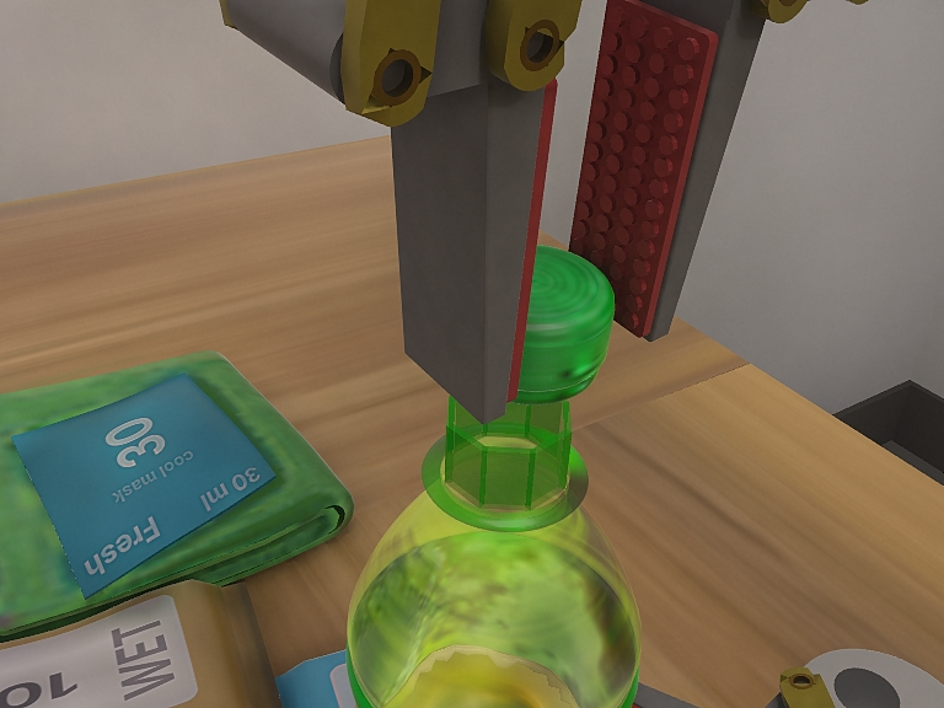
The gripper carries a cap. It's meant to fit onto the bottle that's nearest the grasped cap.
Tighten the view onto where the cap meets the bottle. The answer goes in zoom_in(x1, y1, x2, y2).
zoom_in(370, 240, 680, 550)
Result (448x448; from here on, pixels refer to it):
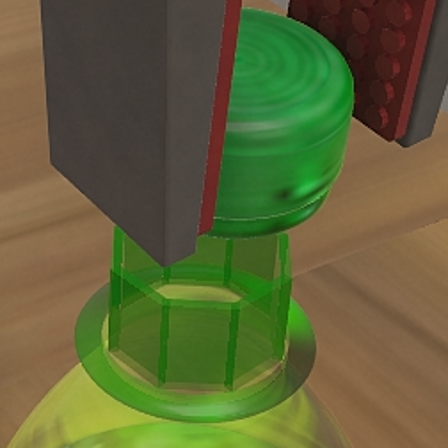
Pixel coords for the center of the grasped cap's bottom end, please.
(224, 169)
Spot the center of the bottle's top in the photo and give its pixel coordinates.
(201, 251)
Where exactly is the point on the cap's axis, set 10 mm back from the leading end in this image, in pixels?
(231, 106)
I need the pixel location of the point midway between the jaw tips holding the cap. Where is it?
(248, 129)
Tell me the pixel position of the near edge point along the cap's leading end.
(219, 240)
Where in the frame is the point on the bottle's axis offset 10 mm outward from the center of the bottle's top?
(206, 186)
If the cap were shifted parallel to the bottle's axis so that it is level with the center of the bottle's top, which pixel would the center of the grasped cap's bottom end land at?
(220, 215)
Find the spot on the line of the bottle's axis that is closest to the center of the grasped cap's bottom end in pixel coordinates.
(204, 204)
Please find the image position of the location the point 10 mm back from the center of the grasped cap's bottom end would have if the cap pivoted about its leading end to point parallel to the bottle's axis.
(229, 102)
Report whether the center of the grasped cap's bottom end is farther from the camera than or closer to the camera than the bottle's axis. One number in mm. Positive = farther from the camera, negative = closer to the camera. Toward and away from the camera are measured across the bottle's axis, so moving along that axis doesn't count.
+8.5
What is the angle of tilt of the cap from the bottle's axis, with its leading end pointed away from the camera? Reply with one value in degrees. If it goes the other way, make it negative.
+5
